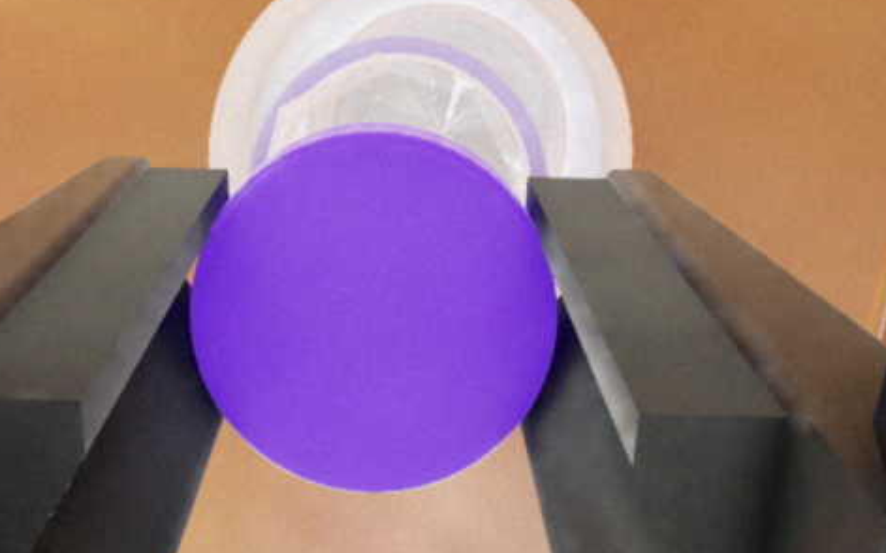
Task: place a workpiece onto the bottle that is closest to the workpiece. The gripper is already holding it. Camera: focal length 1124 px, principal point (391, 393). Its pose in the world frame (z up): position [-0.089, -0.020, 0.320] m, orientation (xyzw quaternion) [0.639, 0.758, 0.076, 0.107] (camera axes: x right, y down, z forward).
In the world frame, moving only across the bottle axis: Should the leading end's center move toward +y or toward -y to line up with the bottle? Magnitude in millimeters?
-y, 0.2 mm

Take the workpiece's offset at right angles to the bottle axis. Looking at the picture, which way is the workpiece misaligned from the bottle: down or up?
Down

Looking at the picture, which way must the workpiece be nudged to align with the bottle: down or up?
Up

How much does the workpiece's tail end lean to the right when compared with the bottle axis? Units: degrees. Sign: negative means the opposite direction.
3.5

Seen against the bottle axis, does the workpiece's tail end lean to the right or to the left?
Right

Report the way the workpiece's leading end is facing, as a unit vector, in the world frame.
[0.01, -0.06, -1.00]

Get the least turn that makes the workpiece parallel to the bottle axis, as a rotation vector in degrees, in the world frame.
[4, 0, 0]

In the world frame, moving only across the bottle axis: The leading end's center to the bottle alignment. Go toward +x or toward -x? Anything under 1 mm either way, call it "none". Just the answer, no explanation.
-x

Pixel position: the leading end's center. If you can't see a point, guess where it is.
(375, 298)

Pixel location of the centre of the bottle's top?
(391, 200)

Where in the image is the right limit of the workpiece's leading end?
(547, 298)

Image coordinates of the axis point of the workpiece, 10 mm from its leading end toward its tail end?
(373, 318)

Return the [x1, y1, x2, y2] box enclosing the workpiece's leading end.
[204, 122, 547, 461]

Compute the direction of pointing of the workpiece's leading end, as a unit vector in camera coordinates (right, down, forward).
[0.00, -0.26, 0.97]

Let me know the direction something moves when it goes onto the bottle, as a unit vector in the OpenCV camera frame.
[0.06, -0.25, 0.97]

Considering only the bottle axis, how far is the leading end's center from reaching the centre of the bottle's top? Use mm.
Hard to tell when looking along the axis: roughly 0 to 12 mm. A side view would help.

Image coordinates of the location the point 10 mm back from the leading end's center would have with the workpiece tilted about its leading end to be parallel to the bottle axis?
(366, 318)

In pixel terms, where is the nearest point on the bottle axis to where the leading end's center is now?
(389, 203)

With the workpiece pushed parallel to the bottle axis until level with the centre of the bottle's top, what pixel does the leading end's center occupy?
(378, 291)

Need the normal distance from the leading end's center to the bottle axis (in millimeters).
9.0 mm
